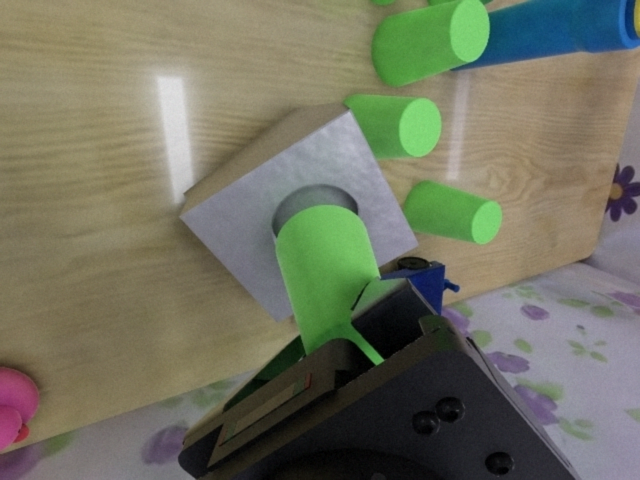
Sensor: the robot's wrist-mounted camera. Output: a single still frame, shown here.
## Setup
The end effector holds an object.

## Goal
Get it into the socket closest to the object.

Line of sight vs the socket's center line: 28°
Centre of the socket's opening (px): [317, 227]
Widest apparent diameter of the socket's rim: 92 px
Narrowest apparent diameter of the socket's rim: 81 px
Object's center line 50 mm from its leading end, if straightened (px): [335, 293]
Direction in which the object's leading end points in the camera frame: [-0.17, -0.56, 0.81]
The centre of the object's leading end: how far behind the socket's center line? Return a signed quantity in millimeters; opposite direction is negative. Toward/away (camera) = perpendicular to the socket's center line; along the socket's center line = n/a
2.8
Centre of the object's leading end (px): [322, 246]
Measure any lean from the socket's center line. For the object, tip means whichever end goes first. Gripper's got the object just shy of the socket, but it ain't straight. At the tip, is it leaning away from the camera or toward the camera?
Toward
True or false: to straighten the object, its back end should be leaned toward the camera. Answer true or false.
true
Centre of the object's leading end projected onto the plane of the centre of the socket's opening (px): [318, 231]
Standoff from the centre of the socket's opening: 21.2 mm
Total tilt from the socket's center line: 5°
